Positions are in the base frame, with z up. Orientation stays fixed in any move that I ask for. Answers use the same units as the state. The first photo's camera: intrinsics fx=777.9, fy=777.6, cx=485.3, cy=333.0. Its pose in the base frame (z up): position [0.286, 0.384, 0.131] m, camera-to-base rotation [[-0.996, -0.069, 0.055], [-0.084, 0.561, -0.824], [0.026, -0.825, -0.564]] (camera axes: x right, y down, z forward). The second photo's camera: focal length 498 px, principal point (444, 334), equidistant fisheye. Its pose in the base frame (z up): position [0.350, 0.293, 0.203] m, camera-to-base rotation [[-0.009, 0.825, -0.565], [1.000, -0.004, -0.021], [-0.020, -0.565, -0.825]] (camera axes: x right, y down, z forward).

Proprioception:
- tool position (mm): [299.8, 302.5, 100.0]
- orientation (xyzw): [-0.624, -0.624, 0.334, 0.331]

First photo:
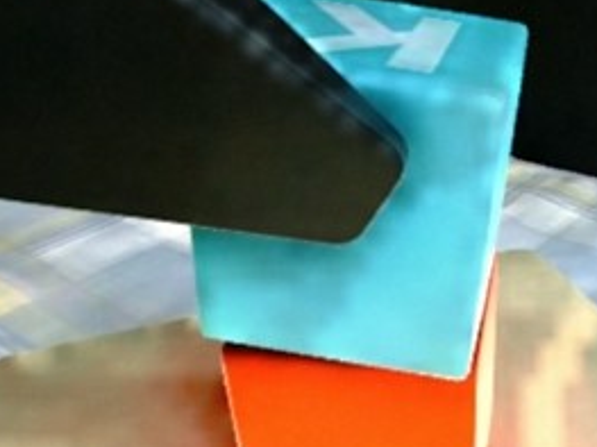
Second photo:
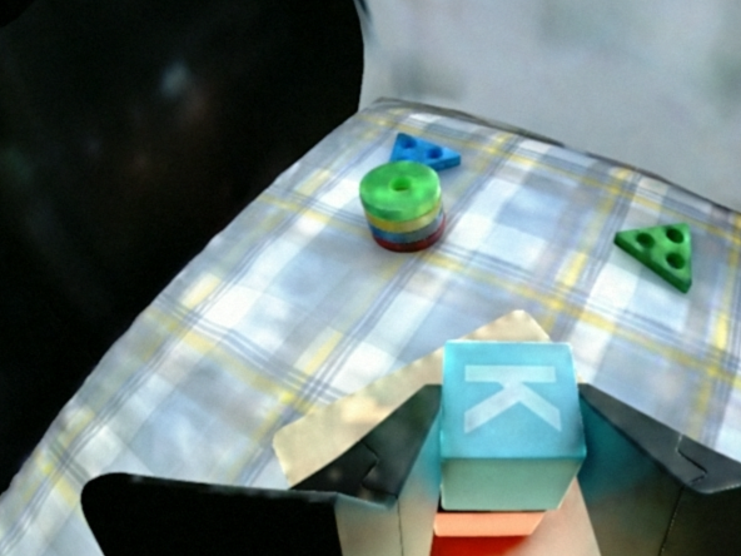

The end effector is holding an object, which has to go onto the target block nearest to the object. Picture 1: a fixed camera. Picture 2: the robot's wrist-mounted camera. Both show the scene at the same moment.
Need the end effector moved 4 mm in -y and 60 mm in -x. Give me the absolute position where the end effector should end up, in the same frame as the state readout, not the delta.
[239.8, 298.5, 100.0]

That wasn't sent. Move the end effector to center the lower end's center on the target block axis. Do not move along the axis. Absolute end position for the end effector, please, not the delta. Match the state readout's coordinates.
[299.3, 299.7, 100.0]
